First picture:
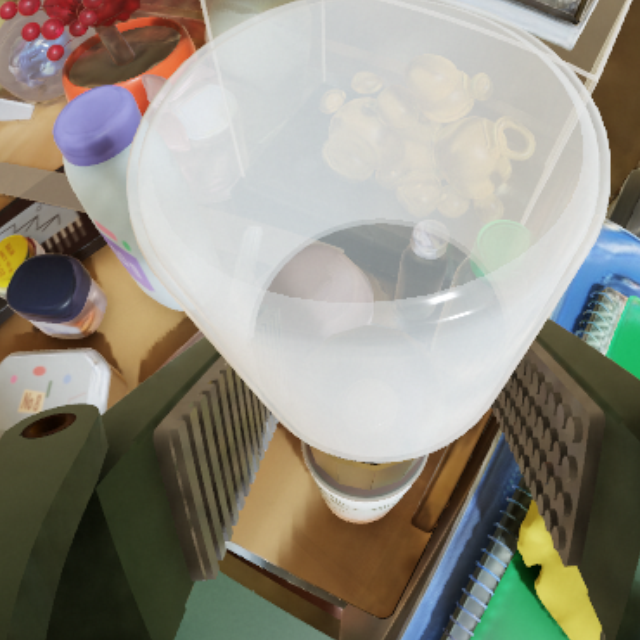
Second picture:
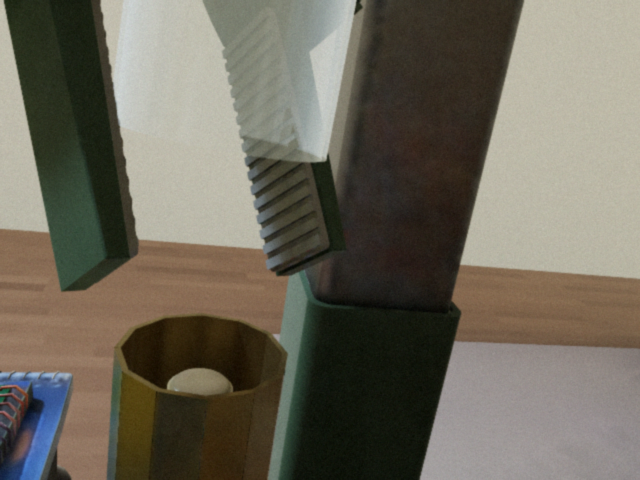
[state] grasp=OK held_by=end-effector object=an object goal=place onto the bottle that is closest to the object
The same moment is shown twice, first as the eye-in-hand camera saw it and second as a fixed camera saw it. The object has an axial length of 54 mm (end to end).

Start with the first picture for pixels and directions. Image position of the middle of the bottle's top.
(371, 394)
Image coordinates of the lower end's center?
(379, 330)
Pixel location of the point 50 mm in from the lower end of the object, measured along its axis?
(365, 136)
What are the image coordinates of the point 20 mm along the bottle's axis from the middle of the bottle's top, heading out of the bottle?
(374, 369)
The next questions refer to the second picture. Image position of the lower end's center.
(221, 139)
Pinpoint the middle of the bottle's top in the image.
(204, 350)
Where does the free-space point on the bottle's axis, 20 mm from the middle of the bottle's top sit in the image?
(212, 273)
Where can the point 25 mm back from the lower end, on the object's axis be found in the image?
(240, 22)
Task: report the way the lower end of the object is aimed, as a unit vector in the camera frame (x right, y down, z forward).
[-0.20, 0.95, 0.22]
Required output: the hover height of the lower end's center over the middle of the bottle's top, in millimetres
50 mm
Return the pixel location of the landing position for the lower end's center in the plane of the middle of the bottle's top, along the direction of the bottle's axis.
(199, 343)
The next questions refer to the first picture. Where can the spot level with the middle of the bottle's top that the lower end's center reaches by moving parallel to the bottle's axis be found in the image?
(369, 406)
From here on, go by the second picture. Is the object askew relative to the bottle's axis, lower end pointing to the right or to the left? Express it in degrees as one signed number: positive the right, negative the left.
-3
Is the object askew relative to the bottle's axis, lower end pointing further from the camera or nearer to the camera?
Nearer
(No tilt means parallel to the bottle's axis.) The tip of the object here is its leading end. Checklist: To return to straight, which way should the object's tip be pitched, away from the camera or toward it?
The tip should be pitched 4° away from the camera.
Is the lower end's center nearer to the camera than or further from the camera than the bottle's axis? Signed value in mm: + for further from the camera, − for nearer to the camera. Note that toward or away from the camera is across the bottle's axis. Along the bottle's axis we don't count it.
+3
